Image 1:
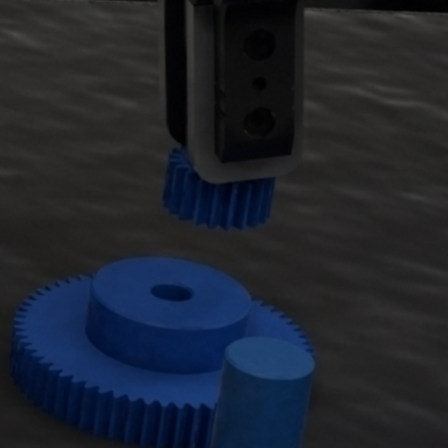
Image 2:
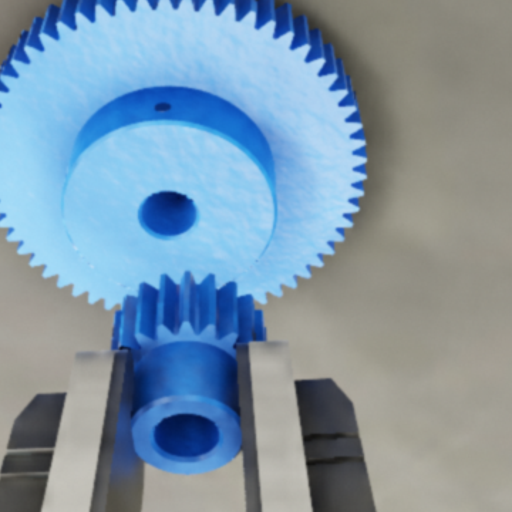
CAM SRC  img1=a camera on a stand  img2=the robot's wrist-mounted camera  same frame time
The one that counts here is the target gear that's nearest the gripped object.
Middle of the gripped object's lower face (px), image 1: (215, 208)
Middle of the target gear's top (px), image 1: (171, 291)
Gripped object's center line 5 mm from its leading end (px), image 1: (219, 186)
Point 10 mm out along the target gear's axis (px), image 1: (177, 246)
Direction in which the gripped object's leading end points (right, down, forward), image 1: [-0.12, 0.92, 0.38]
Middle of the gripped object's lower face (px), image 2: (189, 329)
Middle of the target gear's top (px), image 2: (168, 215)
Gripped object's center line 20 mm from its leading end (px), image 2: (186, 437)
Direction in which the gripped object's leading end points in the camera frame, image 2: [0.01, -0.63, 0.78]
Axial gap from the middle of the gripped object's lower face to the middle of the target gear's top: 16.9 mm
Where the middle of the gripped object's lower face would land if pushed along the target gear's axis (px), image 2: (192, 255)
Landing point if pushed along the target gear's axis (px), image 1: (204, 284)
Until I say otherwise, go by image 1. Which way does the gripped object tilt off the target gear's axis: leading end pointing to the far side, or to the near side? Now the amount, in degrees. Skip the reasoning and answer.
Near side, 1°
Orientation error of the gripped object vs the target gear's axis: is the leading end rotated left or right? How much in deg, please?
0°
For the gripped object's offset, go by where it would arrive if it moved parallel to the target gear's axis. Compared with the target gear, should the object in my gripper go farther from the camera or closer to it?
It should go closer to the camera.
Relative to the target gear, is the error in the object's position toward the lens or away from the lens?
Away from the lens
